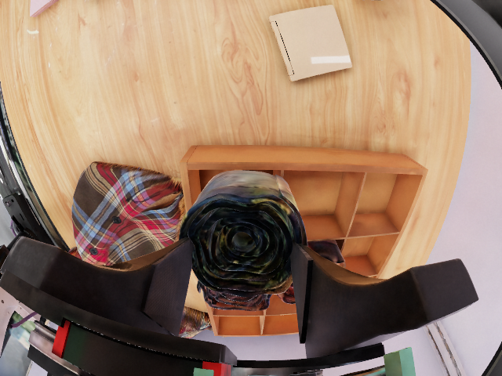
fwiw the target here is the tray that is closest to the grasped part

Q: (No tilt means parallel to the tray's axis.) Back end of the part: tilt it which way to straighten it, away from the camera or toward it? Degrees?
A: Away from the camera, 9°
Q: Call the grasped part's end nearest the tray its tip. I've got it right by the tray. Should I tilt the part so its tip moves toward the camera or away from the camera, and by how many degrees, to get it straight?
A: Tip toward the camera, 9°
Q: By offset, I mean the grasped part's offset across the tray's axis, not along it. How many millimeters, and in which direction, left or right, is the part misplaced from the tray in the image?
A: 11.9 mm, right
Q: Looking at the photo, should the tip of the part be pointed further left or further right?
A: It should be pointed further left.
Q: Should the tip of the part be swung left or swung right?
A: It should be swung left.
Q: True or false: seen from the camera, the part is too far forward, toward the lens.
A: True
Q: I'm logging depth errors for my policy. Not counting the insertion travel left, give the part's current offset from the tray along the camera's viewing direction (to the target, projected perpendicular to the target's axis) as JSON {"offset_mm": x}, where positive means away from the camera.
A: {"offset_mm": -2.9}
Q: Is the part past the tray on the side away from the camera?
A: No
